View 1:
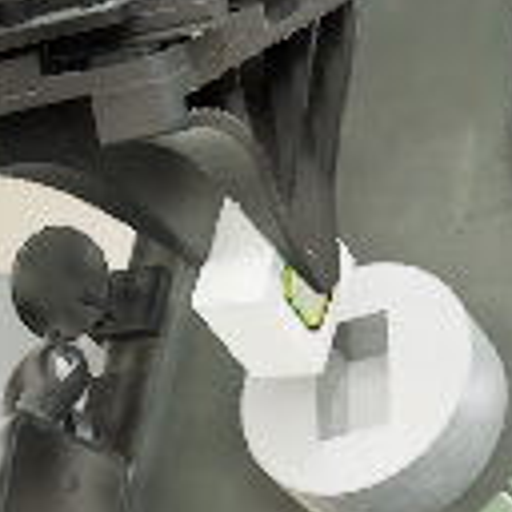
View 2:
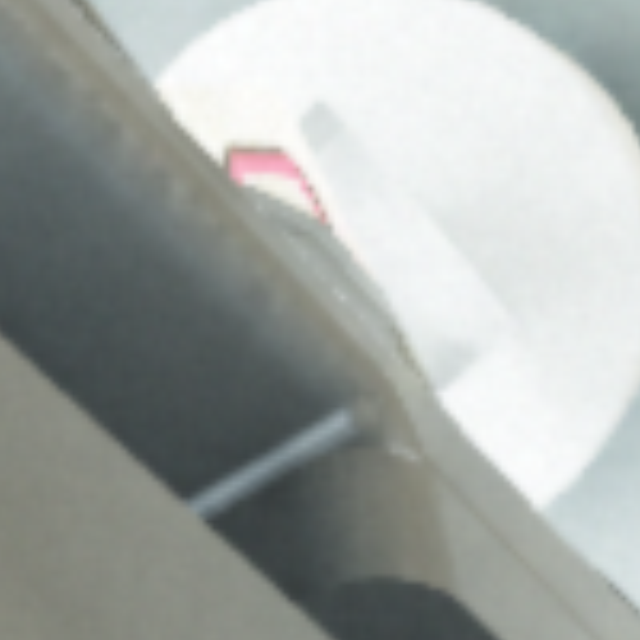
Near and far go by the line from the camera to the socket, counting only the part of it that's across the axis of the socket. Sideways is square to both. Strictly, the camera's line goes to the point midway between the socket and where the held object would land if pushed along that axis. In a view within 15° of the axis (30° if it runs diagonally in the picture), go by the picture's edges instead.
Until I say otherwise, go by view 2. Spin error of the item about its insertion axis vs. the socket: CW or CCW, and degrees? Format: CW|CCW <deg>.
CW 14
